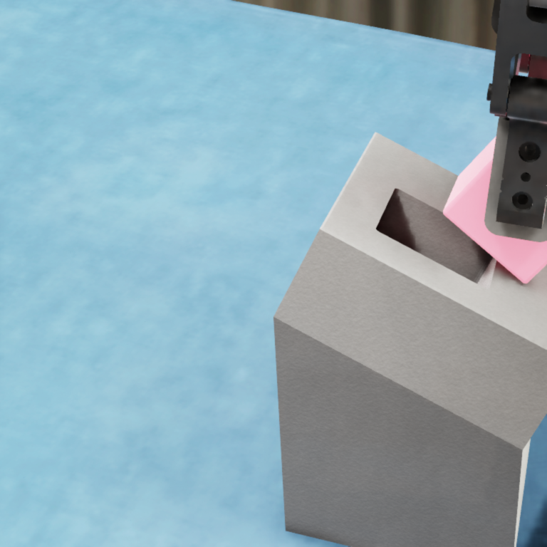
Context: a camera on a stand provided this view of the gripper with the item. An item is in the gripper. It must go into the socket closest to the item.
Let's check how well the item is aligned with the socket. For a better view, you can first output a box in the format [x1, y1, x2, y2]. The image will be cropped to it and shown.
[287, 90, 547, 350]
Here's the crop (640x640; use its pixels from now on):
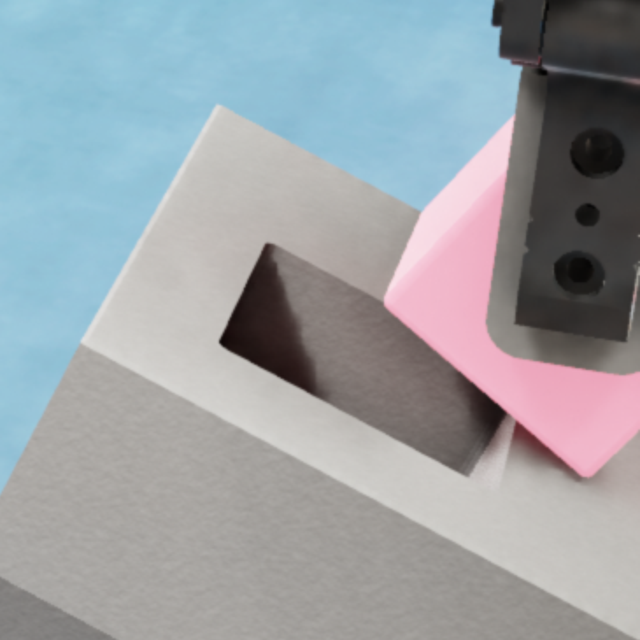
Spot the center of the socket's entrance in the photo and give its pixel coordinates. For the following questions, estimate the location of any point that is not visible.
(377, 362)
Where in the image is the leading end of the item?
(499, 345)
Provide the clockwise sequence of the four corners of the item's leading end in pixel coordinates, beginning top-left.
(418, 214), (613, 382), (586, 484), (378, 304)
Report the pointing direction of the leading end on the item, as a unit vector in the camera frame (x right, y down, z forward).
[-0.60, 0.66, 0.46]
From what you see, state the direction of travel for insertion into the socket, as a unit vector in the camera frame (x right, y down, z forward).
[-0.41, 0.79, 0.45]
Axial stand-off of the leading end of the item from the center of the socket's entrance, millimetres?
4.8 mm
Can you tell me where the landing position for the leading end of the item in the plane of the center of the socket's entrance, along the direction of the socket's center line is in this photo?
(482, 374)
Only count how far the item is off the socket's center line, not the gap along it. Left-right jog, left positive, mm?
12.8 mm
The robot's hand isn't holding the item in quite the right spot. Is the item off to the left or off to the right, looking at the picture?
It's off to the right.
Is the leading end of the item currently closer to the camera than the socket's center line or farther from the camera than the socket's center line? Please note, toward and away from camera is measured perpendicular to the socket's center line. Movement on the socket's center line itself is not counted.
Farther
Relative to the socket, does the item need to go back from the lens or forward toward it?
Forward toward the lens, 14.8 mm.
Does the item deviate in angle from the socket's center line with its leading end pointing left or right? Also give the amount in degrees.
Left, 13 deg
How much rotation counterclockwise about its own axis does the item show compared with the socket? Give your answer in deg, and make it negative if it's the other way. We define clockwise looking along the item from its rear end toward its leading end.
-1
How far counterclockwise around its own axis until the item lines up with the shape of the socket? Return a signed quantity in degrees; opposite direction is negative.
+1
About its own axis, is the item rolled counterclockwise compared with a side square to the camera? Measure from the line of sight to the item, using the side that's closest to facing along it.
Yes
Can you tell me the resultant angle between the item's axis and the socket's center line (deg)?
13 deg
